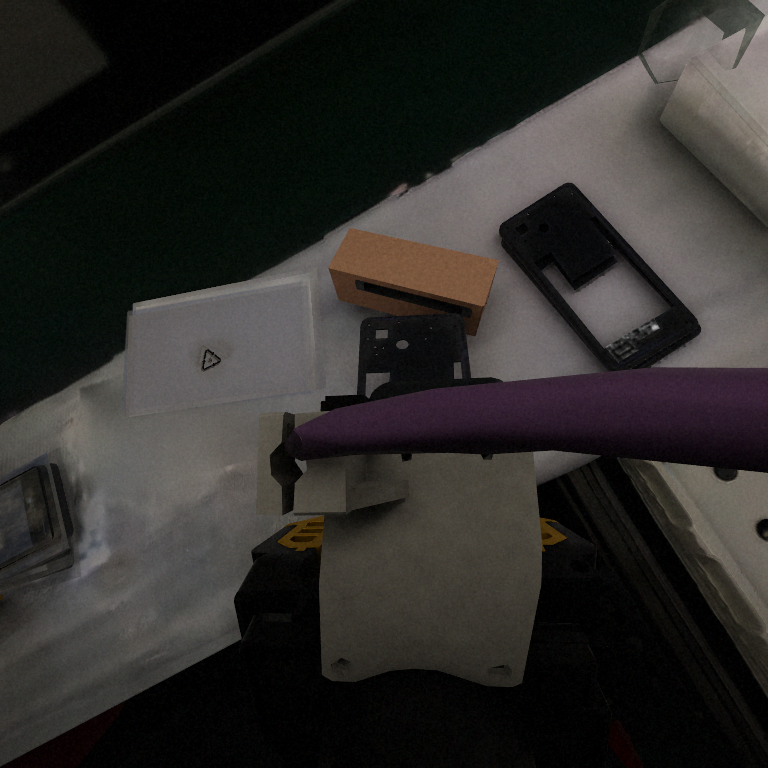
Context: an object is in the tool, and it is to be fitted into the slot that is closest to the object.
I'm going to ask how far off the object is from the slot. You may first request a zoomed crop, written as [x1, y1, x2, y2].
[300, 240, 500, 440]
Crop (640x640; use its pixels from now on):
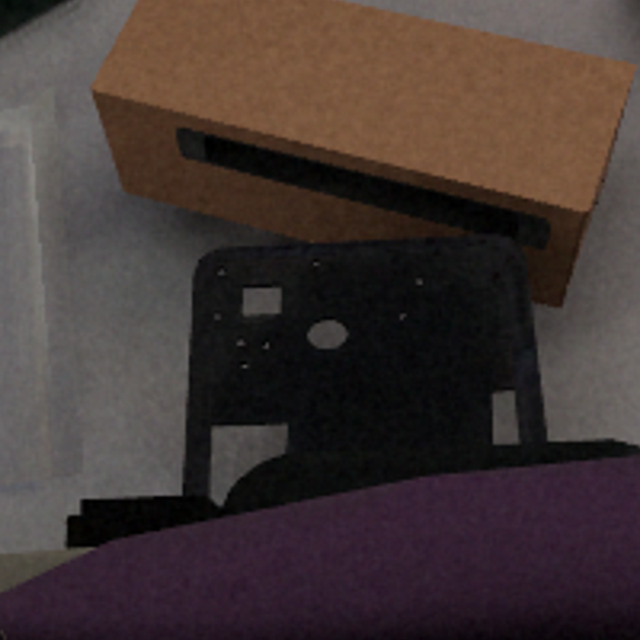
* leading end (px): [357, 246]
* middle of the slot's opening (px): [356, 186]
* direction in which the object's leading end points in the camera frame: [0.01, -0.89, 0.46]
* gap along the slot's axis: 16 mm
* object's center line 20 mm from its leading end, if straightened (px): [327, 317]
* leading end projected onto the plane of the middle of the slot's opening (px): [379, 193]
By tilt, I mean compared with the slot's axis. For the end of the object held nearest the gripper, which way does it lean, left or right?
right
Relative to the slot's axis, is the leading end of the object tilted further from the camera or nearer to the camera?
further
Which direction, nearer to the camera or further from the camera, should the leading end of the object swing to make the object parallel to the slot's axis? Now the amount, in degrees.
9° nearer
